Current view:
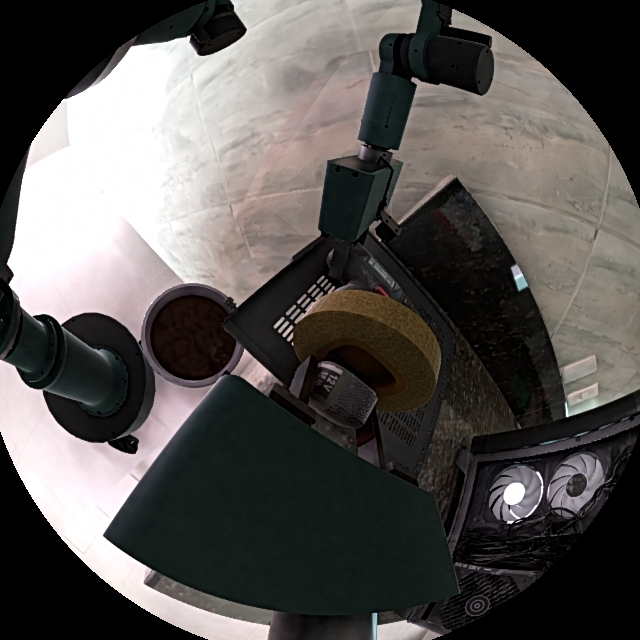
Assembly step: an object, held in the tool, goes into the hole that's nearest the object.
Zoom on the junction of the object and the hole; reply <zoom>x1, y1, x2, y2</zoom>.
<zoom>280, 270, 430, 420</zoom>
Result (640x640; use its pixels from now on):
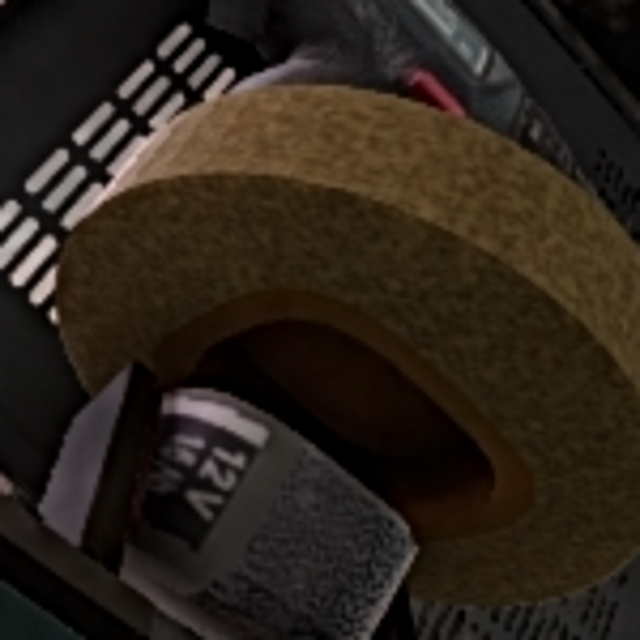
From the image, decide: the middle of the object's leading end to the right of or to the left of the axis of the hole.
Left
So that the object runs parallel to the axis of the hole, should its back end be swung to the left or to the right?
Right
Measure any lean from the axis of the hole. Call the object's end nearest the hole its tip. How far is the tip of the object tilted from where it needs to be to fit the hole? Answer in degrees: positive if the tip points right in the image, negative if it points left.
+3.0°
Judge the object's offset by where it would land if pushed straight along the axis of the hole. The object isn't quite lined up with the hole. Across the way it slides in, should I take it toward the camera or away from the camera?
toward
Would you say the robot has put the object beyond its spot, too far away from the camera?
Yes
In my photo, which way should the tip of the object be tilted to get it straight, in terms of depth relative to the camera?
Away from the camera
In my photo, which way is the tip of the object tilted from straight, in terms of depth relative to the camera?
Toward the camera
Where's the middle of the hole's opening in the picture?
(334, 436)
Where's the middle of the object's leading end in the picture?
(277, 473)
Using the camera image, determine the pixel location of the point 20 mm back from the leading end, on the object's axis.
(220, 564)
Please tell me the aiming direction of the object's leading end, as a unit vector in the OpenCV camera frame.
[0.53, -0.73, 0.43]
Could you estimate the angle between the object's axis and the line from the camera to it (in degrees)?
73.7
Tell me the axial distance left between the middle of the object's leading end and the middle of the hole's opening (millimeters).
9.0
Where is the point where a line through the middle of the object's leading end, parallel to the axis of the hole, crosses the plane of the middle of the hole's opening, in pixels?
(297, 435)
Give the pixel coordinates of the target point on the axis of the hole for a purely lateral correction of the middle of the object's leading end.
(314, 474)
